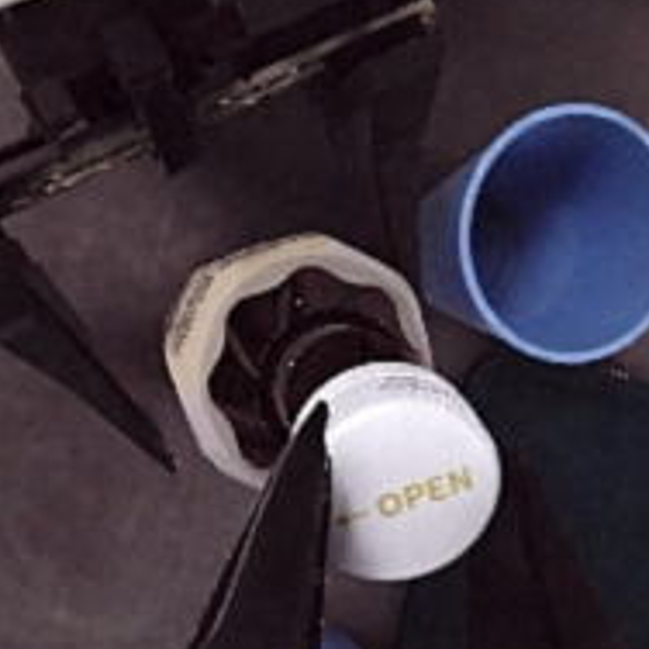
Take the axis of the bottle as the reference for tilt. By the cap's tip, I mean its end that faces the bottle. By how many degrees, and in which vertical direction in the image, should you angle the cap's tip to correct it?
14° down
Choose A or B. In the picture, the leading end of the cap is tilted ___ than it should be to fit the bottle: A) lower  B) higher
B
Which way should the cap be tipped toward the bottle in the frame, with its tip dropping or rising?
dropping
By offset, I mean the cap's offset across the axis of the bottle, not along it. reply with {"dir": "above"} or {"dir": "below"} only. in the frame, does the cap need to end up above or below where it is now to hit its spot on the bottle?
{"dir": "above"}
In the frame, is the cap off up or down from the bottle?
down
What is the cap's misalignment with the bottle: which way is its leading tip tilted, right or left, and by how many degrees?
Right, 5 degrees
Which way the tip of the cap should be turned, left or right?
It should be turned to the left.
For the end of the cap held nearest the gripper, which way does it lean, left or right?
left
